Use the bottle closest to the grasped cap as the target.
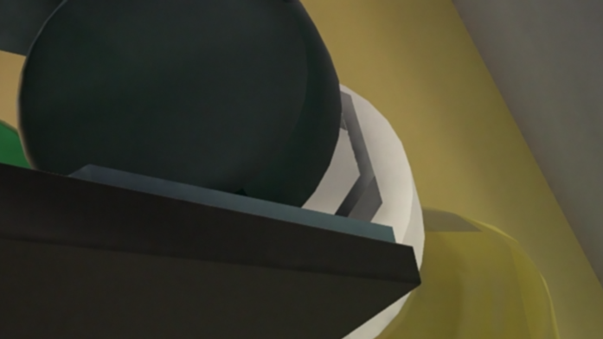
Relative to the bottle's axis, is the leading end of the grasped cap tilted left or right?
Right
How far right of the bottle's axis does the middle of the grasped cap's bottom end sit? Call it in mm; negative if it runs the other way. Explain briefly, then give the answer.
Leading end at [187, 121], bottle at [246, 169]
Gap along the axis ≈ 11.6 mm
Pushed straight on, it lands at [208, 180]
Its miss has a component of 40.2 px left
Scale that way ≈ 9.62 px/mm
Offset = 40.2 / 9.62 = 4.2 mm
Final answer: -4.2
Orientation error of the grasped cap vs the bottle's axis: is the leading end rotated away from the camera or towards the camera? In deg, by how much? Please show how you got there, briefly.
If it were straight, the grasped cap would be seen about 34° from end-on
It's seen about 30° from end-on
Its tail end leans 34 - 30 = 4° towards the camera, so its leading end points away from the camera
Final answer: Away, 4°
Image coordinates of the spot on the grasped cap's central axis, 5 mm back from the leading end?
[175, 100]
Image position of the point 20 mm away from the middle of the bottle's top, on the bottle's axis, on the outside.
[211, 65]
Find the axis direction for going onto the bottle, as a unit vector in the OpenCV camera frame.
[0.16, 0.50, 0.85]
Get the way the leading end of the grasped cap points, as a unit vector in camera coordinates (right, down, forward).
[0.21, 0.40, 0.89]
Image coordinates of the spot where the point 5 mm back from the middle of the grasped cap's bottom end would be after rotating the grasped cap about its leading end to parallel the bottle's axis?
[177, 95]
